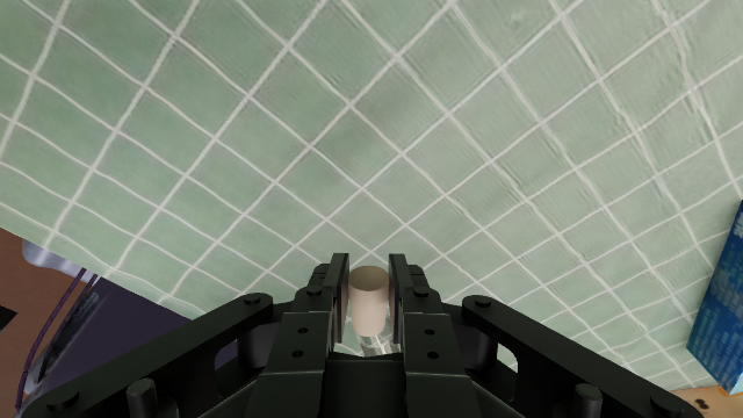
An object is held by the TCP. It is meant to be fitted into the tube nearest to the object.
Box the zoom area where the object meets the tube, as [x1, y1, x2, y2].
[290, 250, 410, 370]
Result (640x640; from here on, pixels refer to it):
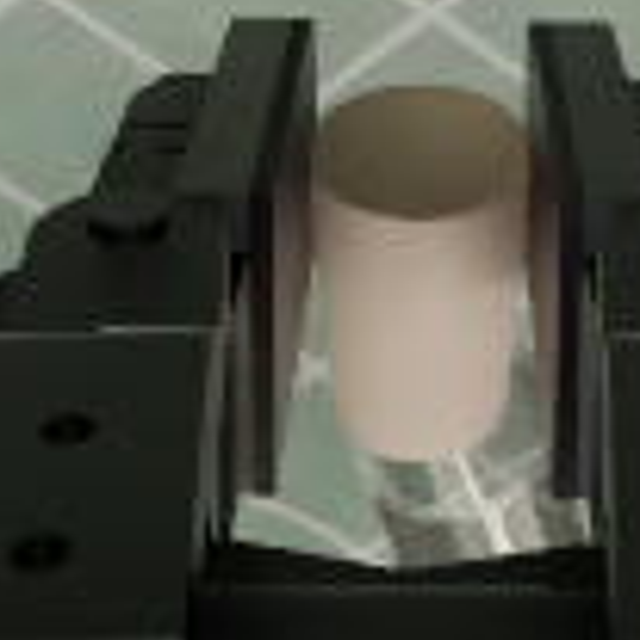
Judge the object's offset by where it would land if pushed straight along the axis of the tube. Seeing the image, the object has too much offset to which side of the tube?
The left
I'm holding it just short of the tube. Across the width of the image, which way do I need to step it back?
To the right.
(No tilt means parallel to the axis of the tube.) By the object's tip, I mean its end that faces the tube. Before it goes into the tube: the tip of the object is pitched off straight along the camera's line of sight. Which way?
Toward the lens
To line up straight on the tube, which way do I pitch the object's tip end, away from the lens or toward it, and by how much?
Away from the lens, 7°
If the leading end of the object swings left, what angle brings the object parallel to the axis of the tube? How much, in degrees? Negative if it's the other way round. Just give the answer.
-16
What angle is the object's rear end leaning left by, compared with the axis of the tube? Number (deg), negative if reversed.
-16
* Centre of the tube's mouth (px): (452, 417)
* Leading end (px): (419, 400)
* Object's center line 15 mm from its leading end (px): (419, 267)
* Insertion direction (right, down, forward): [0.22, 0.78, 0.59]
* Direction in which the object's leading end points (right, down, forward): [-0.01, 0.90, 0.43]
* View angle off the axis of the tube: 36 degrees
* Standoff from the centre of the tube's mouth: 4.1 mm
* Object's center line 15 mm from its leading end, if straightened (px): (379, 296)
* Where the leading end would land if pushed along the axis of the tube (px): (429, 426)
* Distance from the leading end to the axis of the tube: 2.2 mm
